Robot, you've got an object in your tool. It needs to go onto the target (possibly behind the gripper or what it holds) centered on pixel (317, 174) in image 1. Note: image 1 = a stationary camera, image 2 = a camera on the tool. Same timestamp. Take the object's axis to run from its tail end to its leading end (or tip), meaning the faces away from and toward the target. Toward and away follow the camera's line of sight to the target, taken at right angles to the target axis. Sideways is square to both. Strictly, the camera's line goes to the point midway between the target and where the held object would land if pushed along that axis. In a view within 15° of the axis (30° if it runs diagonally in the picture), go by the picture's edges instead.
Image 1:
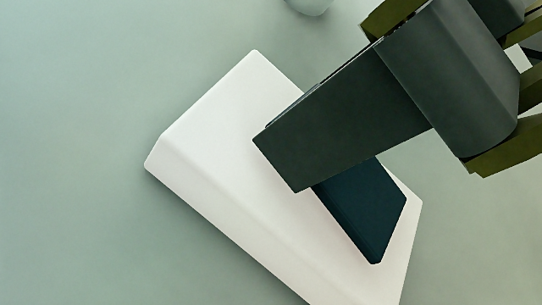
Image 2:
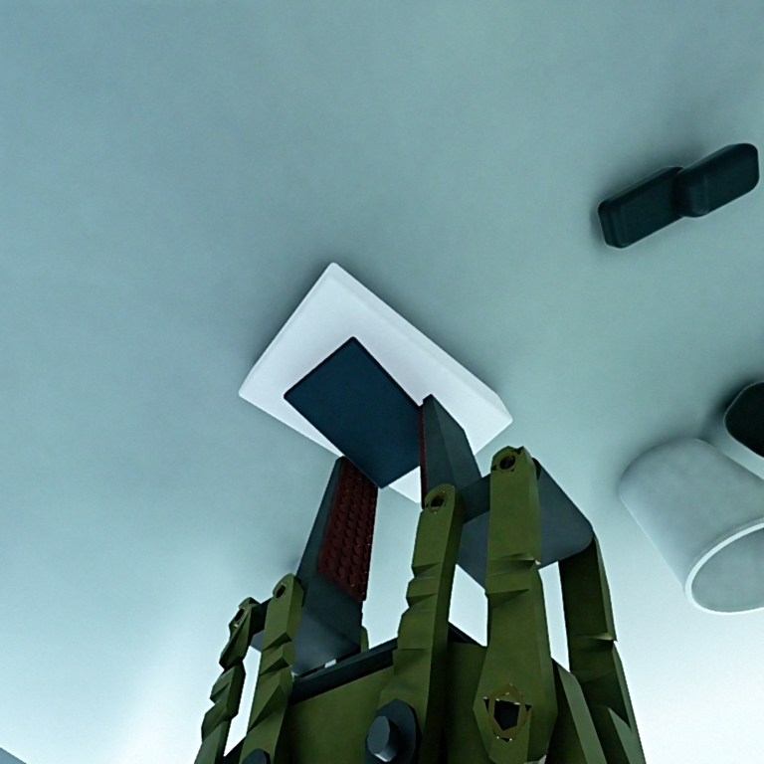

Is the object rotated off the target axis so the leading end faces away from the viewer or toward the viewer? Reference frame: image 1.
toward
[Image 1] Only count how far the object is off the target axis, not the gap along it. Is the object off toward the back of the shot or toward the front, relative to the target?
Toward the back
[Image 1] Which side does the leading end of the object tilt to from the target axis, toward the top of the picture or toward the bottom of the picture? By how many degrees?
5 degrees up
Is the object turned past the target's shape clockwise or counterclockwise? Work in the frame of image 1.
clockwise
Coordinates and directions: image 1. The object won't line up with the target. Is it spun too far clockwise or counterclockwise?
It's spun 9° too far clockwise.
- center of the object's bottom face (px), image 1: (338, 169)
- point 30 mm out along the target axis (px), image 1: (371, 138)
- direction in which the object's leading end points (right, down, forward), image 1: [-0.61, 0.40, 0.68]
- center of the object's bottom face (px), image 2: (369, 416)
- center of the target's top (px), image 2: (380, 408)
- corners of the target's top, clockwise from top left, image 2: (328, 272), (514, 420), (417, 505), (236, 395)
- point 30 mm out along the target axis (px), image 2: (384, 451)
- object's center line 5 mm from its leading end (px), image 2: (368, 422)
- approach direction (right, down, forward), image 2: [-0.04, -0.47, 0.88]
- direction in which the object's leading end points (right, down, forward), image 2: [0.08, -0.44, 0.89]
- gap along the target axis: 6.6 mm
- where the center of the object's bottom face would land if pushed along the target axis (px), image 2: (369, 408)
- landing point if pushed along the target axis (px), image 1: (327, 176)
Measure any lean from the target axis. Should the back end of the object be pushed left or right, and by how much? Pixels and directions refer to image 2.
Right, 7°
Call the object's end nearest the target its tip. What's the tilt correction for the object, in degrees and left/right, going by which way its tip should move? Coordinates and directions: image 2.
7° left
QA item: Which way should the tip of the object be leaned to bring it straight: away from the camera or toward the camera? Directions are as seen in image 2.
The tip should be leaned 2° toward the camera.
